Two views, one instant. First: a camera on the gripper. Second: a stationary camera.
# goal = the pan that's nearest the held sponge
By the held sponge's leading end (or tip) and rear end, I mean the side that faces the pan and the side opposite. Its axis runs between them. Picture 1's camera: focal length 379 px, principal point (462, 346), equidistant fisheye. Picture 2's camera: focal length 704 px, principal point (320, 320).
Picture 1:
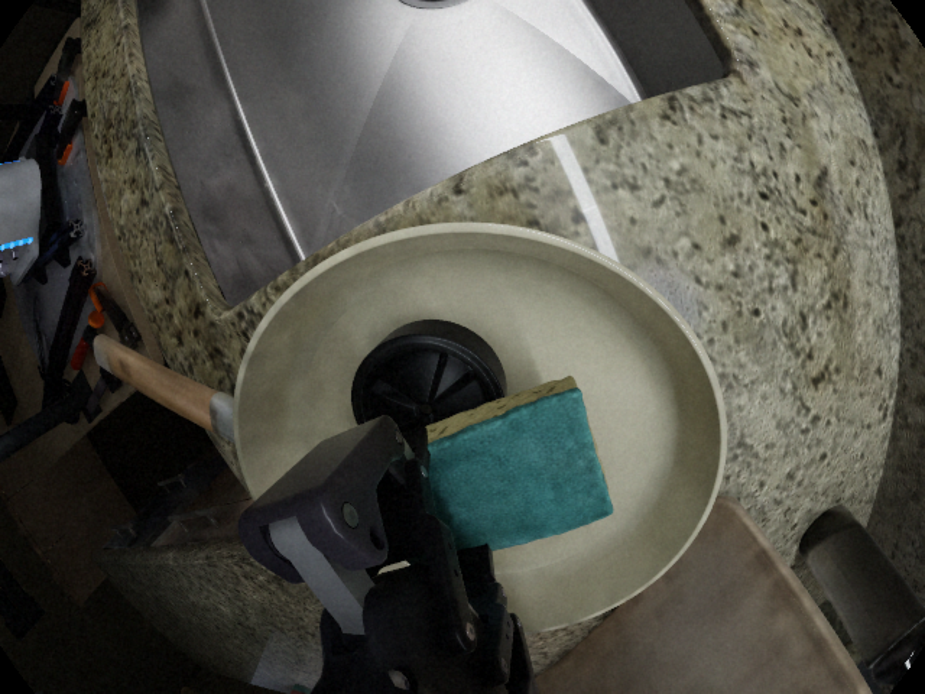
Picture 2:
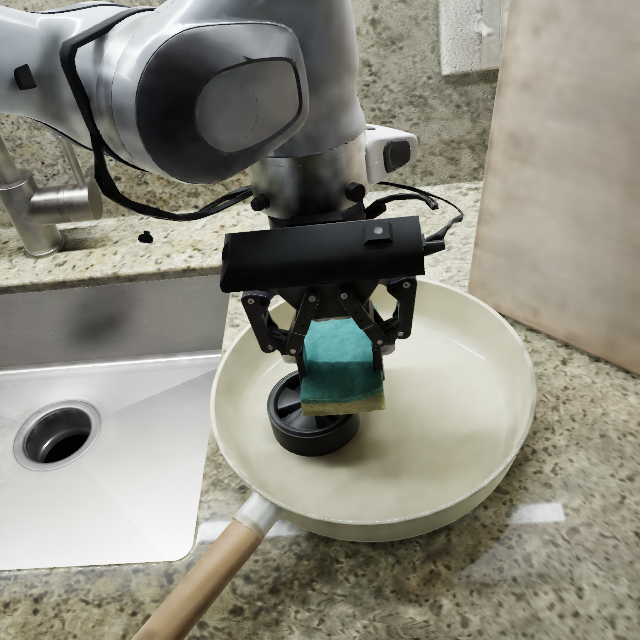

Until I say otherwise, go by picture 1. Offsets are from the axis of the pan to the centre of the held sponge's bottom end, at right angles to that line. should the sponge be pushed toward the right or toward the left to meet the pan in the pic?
toward the left

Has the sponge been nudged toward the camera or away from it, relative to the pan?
Toward it

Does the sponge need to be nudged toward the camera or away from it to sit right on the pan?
Away from it
